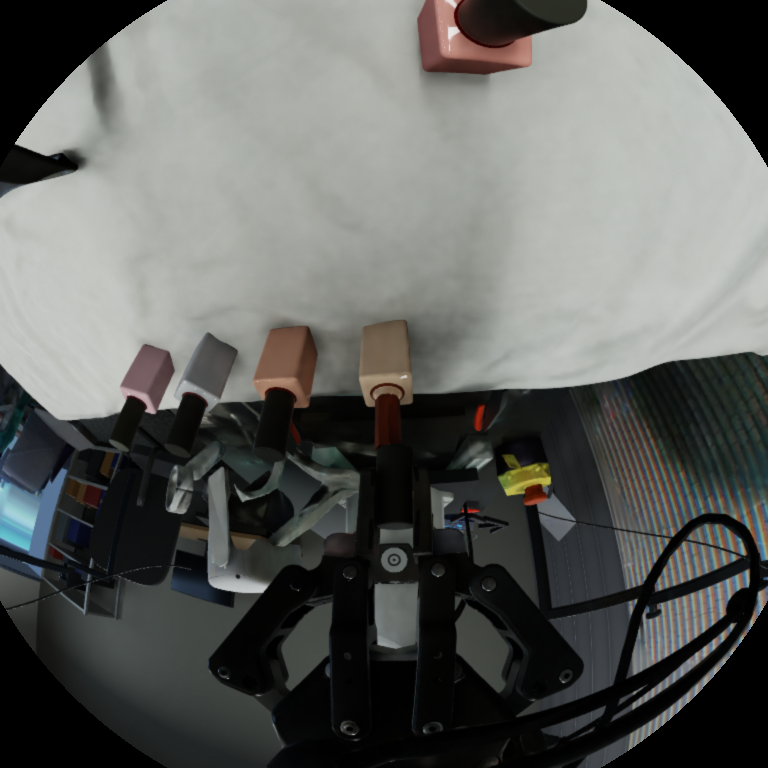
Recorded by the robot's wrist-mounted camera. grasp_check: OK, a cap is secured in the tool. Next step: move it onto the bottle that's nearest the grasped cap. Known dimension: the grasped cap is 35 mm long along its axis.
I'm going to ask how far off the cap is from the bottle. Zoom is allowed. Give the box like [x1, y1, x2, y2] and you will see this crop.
[300, 420, 460, 580]
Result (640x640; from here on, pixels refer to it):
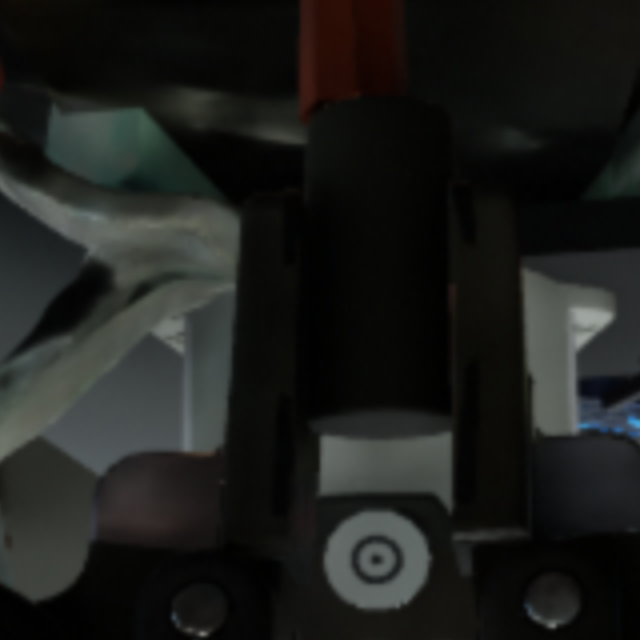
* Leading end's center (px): x=381, y=125
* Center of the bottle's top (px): x=353, y=118
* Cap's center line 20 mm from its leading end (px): x=383, y=293
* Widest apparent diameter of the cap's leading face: 149 px
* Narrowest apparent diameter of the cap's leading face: 62 px
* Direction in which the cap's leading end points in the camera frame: [0.01, -0.79, 0.61]
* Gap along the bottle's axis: 2.5 mm
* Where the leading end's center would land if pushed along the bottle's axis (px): x=380, y=105
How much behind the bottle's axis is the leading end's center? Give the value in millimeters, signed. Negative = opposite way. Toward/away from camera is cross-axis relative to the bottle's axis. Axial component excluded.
-3.2
